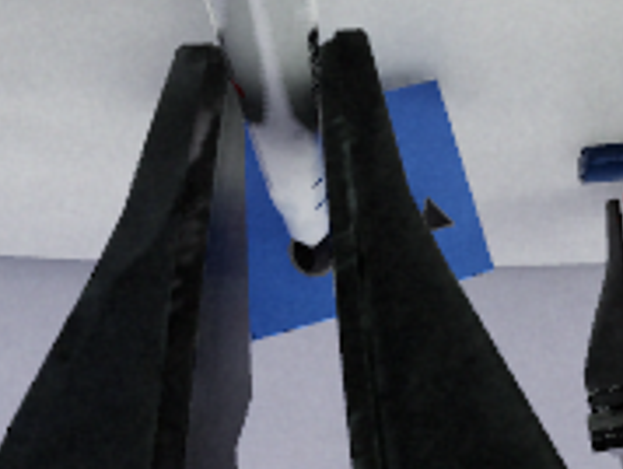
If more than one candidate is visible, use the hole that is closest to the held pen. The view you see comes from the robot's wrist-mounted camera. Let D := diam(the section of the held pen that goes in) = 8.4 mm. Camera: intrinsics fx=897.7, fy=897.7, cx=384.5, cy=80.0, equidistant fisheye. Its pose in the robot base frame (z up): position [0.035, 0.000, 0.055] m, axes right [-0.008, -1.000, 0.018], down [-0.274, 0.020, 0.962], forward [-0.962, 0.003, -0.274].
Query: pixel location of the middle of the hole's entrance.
(314, 251)
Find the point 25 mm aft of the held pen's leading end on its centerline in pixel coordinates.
(305, 209)
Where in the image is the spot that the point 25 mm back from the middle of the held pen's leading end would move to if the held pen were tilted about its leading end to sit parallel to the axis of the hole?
(338, 229)
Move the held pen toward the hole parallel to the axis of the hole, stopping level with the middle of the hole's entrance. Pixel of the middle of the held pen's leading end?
(310, 243)
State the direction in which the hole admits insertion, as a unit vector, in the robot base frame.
[-0.96, 0.27, 0.00]
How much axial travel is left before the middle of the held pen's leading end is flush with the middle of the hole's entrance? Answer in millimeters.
Unclear from nearly end-on: probably 0 to 8 mm. A look from the side would settle it.
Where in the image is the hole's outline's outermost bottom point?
(314, 273)
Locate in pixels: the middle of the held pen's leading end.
(312, 242)
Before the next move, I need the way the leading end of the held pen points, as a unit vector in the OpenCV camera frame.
[-0.02, 0.41, 0.91]
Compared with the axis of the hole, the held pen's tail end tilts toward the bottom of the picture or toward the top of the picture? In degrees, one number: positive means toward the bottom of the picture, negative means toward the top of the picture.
-8
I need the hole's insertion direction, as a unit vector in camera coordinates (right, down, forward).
[-0.26, 0.27, 0.93]
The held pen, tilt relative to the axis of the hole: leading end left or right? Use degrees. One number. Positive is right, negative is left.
13
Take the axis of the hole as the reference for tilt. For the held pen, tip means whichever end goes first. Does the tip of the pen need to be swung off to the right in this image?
No.
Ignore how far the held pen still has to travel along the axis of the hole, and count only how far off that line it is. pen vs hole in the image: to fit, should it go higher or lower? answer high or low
low
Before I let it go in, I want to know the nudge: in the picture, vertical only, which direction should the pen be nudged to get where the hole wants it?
Down
